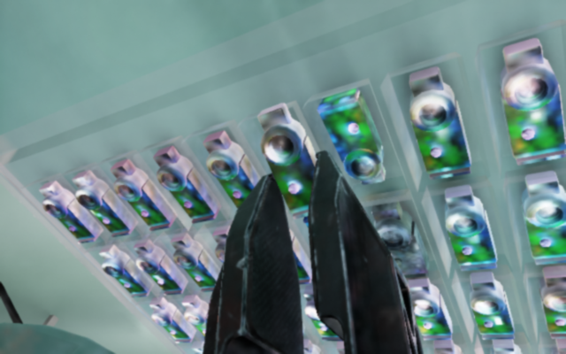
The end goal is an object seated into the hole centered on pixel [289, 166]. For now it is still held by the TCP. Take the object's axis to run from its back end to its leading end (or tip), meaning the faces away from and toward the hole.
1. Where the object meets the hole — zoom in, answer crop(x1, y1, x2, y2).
crop(190, 0, 480, 290)
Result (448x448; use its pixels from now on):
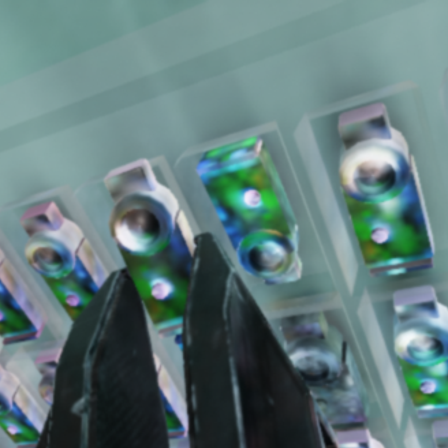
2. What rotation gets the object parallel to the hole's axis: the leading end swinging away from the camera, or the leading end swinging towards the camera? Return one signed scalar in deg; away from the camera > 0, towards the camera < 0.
-15
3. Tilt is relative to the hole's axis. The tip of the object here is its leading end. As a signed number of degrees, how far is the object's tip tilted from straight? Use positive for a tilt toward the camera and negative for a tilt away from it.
-15°
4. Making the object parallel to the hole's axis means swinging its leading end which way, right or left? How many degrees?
0°
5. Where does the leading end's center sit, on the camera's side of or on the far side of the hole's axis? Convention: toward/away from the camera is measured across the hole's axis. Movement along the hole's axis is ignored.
camera's side
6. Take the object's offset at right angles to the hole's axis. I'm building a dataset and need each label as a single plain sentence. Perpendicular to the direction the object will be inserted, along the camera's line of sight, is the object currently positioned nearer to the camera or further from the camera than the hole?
It is positioned nearer to the camera.
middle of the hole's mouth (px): (153, 257)
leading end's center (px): (161, 240)
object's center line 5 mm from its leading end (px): (157, 250)
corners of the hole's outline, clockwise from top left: (67, 192), (158, 164), (233, 317), (149, 331)
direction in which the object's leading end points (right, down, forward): [0.17, -0.42, 0.89]
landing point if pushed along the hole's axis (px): (171, 215)
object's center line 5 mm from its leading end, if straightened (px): (155, 256)
